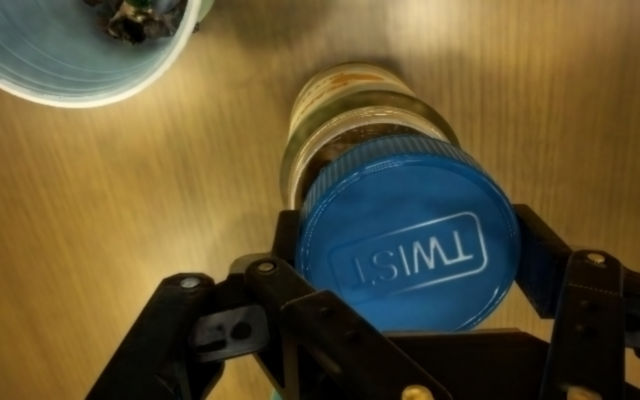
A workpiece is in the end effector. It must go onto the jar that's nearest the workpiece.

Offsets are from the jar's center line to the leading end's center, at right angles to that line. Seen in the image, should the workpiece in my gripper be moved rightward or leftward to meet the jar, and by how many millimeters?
Leftward, 3.8 mm
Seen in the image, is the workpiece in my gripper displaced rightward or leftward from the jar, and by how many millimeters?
Rightward, 3.8 mm
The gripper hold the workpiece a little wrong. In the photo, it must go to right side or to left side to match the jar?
Left side
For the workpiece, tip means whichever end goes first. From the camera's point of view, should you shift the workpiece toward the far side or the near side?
The near side
